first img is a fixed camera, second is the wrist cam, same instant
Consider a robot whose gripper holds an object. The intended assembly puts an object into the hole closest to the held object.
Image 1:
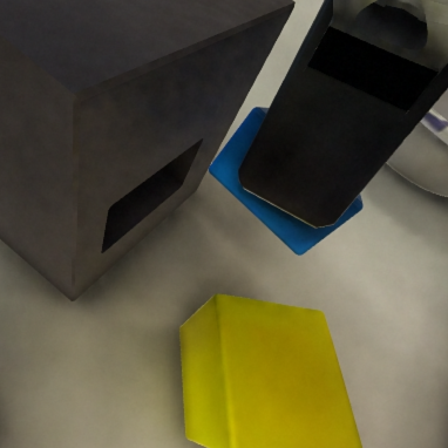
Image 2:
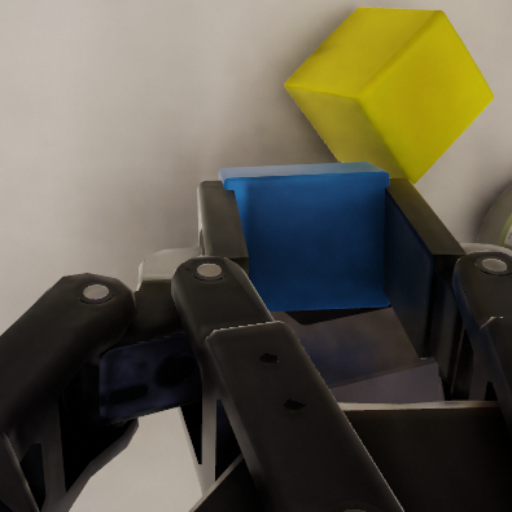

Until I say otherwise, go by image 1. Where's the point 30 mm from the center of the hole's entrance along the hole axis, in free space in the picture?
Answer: [241, 266]
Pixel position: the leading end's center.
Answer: [247, 134]
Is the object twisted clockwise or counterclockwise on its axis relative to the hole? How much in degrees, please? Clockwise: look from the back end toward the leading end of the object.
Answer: clockwise, 19°
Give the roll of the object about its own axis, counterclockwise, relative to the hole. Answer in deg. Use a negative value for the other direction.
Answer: -19
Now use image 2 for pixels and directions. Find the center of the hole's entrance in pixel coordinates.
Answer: [350, 297]
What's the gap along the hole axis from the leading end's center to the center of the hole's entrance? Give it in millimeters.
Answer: 9.4 mm
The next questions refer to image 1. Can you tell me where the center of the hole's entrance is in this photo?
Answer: [153, 194]
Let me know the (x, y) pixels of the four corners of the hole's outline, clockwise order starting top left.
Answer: [108, 207], [204, 136], [181, 186], [100, 255]
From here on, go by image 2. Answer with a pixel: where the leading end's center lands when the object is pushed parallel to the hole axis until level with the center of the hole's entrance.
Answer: [303, 338]
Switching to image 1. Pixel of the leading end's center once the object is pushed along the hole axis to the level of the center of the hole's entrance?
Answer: [219, 112]
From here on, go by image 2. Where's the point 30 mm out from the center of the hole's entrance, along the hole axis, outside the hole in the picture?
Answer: [349, 182]
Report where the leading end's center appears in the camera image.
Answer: [302, 299]
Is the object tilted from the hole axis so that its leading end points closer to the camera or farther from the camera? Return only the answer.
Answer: closer
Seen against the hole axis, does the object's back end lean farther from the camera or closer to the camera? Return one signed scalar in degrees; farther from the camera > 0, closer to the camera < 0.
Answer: 4
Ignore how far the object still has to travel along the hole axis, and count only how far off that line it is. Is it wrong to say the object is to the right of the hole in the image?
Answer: Yes
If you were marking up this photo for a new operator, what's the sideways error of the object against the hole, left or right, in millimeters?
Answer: Left, 11.0 mm
